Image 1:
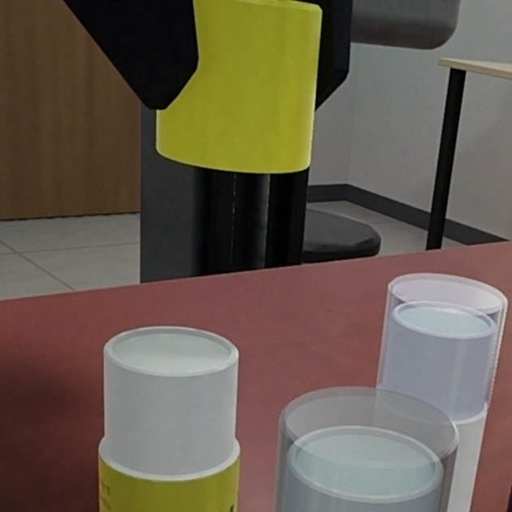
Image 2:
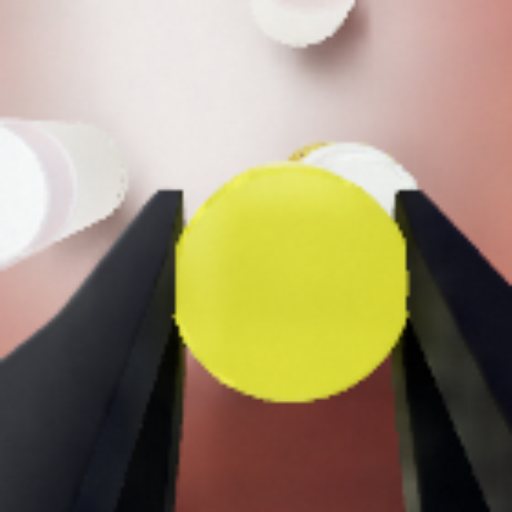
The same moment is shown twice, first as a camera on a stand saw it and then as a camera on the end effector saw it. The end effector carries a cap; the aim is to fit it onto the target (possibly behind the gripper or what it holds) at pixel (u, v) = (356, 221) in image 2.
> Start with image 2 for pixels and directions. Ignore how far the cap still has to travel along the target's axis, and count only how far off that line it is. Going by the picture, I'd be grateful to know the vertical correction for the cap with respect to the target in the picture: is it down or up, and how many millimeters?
Up, 2.0 mm
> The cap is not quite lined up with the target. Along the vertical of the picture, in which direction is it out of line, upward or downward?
Downward
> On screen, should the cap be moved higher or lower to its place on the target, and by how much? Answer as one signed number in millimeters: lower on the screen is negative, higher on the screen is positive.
+2.0 mm
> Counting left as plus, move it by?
-11.6 mm
